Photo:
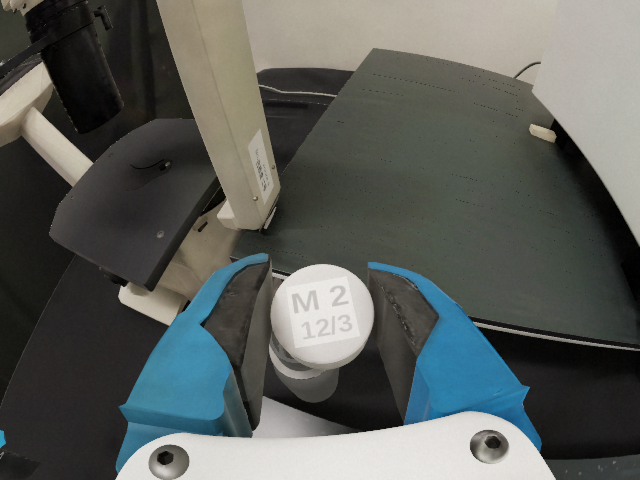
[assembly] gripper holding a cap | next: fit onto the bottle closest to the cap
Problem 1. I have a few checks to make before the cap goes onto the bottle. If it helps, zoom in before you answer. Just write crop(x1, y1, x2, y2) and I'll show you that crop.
crop(210, 210, 400, 400)
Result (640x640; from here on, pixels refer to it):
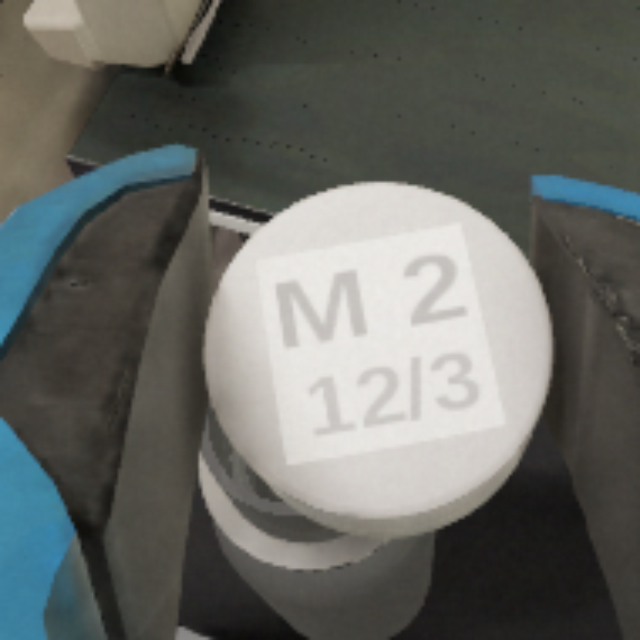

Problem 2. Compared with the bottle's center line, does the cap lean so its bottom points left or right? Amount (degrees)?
Right, 3°

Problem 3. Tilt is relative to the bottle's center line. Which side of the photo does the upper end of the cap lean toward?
The left.

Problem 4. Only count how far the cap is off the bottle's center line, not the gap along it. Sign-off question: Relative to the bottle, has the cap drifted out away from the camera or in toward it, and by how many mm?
In toward the camera, 11.2 mm

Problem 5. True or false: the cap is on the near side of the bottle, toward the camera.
True

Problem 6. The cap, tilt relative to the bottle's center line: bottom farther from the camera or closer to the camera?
Farther

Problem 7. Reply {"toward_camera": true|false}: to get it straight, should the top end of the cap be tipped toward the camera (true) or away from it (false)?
{"toward_camera": false}
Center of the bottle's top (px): (294, 419)
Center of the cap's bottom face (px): (385, 388)
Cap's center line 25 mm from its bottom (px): (377, 346)
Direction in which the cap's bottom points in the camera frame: [0.05, 0.46, 0.88]
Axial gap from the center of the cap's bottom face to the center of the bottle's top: 36.3 mm
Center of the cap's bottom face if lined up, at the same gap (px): (267, 338)
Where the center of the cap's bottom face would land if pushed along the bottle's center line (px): (391, 460)
